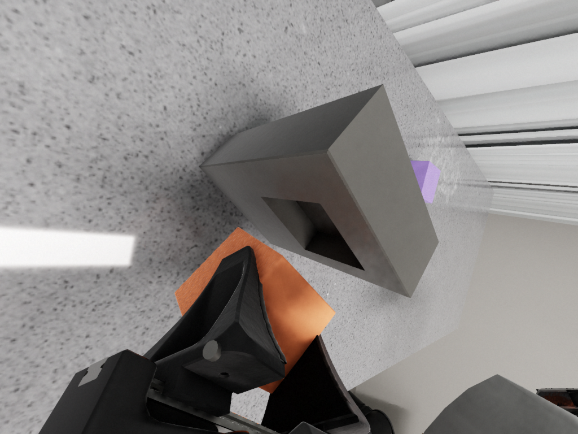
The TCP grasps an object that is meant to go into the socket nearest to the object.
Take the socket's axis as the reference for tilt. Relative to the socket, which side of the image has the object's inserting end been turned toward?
Right

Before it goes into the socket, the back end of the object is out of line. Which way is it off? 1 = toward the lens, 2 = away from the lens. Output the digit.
2

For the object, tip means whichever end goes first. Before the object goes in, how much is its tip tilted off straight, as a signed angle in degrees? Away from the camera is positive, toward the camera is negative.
-5°

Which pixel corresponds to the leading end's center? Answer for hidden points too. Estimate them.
(284, 267)

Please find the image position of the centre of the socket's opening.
(310, 232)

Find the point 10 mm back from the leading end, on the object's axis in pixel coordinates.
(274, 279)

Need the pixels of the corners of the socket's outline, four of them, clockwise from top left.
(260, 196), (320, 203), (365, 271), (304, 249)

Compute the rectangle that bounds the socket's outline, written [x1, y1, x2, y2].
[260, 196, 365, 271]

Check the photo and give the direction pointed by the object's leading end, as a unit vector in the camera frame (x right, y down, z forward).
[0.65, -0.72, 0.25]

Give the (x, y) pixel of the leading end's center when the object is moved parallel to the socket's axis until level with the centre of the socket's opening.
(310, 232)
